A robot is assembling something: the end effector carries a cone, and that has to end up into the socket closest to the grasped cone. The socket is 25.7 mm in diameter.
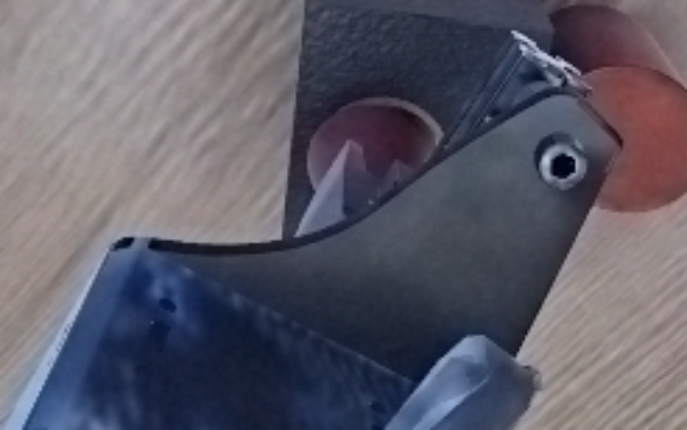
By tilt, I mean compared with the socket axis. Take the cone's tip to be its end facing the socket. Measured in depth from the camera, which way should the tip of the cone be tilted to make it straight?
Toward the camera
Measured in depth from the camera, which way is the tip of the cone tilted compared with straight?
Away from the camera
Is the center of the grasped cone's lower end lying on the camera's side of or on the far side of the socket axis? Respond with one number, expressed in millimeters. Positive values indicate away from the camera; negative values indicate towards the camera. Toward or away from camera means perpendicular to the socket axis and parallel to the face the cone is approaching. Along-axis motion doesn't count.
-2.0
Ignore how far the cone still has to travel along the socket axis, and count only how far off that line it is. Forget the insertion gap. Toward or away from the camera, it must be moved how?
Away from the camera
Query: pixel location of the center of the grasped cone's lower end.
(366, 160)
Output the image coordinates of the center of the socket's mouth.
(381, 158)
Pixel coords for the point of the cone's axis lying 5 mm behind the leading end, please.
(367, 168)
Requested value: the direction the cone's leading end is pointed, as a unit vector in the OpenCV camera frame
[-0.11, -0.33, 0.94]
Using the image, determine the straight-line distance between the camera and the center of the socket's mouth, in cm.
24.2 cm
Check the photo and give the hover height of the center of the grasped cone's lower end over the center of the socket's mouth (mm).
4.4
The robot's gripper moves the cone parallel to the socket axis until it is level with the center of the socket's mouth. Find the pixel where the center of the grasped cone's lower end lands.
(366, 151)
